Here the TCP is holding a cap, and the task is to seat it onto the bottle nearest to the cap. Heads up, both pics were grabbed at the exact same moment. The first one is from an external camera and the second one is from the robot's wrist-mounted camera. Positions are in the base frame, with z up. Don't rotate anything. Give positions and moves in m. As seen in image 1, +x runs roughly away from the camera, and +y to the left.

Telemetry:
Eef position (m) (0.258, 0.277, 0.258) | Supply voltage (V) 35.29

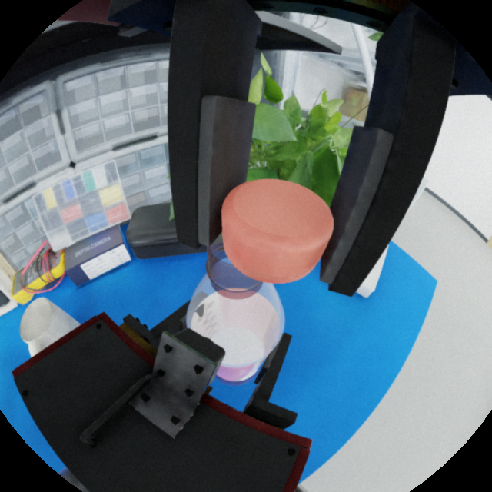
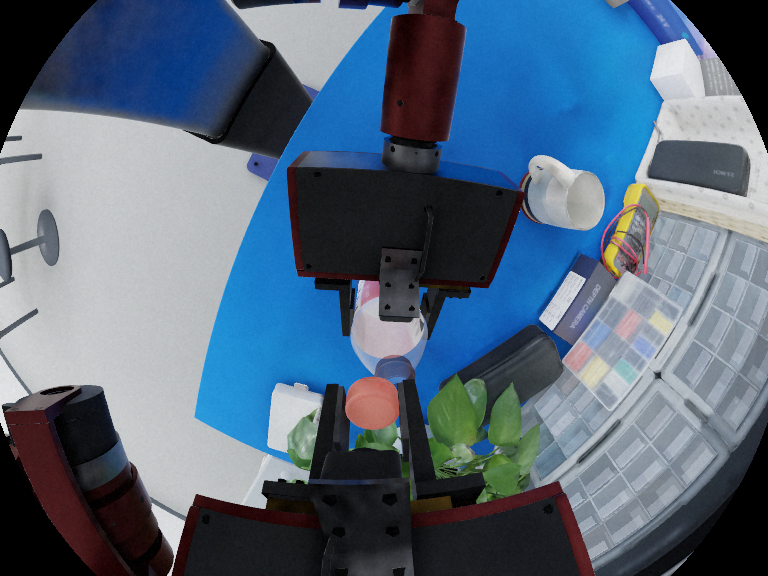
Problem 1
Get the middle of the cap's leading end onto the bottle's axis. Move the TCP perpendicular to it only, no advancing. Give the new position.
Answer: (0.272, 0.288, 0.258)
